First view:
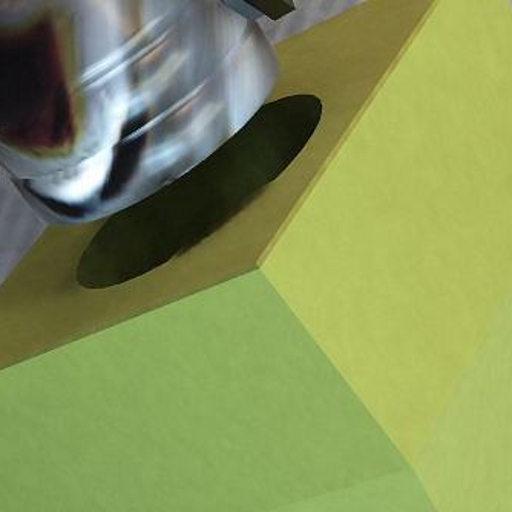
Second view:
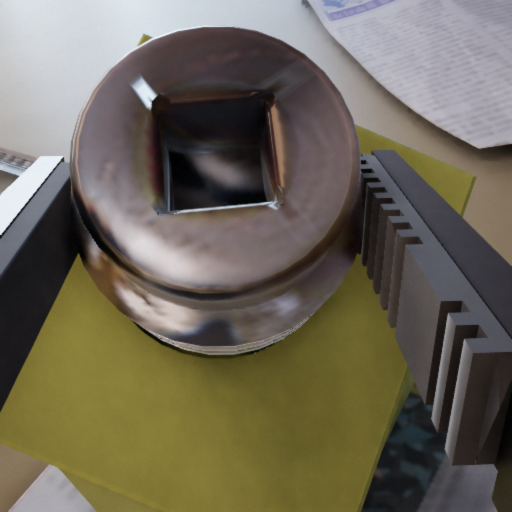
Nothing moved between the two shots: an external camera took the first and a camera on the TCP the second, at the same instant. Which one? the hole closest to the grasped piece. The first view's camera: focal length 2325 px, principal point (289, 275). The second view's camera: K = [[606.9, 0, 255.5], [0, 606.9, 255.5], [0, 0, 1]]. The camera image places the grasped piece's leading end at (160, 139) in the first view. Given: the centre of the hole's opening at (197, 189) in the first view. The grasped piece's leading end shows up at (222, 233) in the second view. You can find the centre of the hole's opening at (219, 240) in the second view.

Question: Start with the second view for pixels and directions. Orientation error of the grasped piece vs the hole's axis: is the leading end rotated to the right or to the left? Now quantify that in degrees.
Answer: 3° right
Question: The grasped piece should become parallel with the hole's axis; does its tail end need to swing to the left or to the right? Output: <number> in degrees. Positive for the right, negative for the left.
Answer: +3
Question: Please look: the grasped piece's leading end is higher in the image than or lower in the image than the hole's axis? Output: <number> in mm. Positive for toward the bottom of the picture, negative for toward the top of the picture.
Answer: +0.8
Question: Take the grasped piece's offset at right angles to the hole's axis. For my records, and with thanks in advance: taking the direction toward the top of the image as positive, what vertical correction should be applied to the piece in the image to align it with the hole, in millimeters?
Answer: +0.8 mm
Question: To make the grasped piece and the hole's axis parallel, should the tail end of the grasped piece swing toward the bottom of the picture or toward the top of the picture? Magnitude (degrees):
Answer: 1° down
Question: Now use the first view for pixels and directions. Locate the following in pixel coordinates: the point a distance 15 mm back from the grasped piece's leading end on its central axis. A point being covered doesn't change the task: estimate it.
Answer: (104, 58)
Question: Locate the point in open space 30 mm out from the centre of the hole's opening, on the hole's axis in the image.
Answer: (76, 30)
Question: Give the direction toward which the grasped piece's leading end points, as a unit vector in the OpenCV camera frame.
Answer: [0.52, 0.77, 0.36]
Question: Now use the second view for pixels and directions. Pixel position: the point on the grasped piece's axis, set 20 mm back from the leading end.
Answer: (219, 199)
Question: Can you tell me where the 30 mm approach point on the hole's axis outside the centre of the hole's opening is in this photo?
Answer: (227, 195)
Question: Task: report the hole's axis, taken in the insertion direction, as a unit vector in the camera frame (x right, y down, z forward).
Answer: [-0.10, 0.19, 0.98]
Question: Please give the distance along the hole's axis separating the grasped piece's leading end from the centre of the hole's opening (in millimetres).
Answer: 9.3
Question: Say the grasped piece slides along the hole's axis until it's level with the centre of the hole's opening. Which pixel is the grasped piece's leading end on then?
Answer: (220, 244)
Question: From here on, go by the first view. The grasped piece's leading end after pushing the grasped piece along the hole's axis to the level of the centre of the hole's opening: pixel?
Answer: (197, 187)
